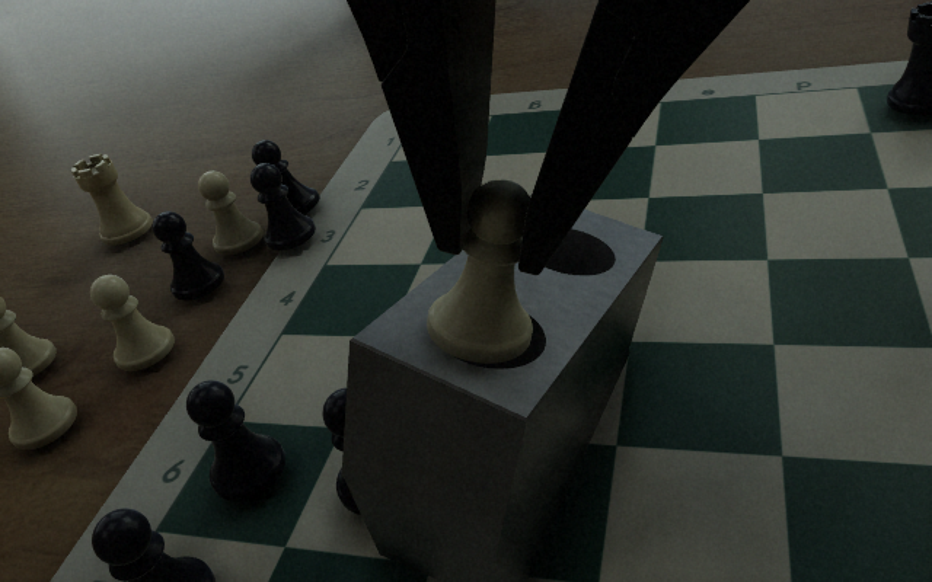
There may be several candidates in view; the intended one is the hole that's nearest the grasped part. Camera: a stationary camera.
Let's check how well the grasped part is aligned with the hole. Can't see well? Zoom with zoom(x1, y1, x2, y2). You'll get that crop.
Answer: zoom(350, 150, 620, 420)
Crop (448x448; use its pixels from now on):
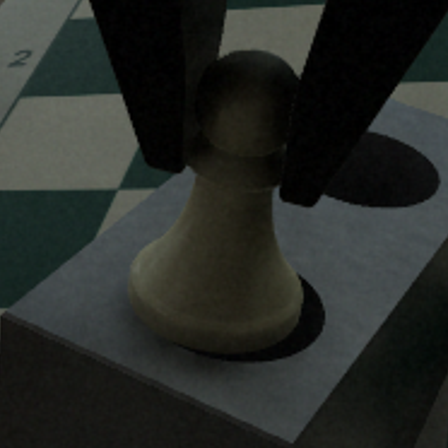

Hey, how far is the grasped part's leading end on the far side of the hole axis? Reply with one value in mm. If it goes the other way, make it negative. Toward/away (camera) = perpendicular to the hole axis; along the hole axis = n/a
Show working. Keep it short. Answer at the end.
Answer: Leading end at (213, 303), hole at (231, 301)
Gap along the axis ≈ 0.1 mm
Pushed straight in, it lands at (213, 304)
Its miss has a component of 5.7 px towards the camera
Scale that way ≈ 4.93 px/mm
Offset = 5.7 / 4.93 = 1.2 mm
Final answer: -1.2

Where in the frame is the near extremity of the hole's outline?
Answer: (221, 360)

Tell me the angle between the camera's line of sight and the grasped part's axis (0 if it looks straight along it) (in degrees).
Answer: 54

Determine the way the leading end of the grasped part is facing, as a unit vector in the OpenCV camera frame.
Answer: [-0.13, 0.83, 0.54]

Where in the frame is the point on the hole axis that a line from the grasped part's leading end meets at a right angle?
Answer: (231, 301)

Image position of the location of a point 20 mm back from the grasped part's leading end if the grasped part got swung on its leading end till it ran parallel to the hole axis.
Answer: (238, 157)
